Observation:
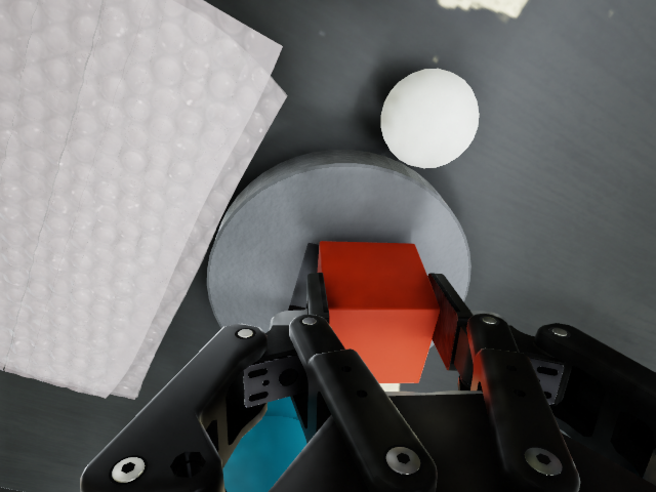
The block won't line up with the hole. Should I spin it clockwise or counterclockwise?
Spin it 12° clockwise.

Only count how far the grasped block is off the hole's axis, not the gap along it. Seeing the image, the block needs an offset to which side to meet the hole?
The left

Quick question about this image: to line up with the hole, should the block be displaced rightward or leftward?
It should be displaced leftward.

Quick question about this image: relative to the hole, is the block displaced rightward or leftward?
It's displaced rightward.

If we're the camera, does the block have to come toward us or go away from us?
away from us

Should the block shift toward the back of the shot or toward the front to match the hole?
Toward the back

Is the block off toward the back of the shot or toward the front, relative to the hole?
Toward the front

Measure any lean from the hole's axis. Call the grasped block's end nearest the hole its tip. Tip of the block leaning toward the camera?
Yes
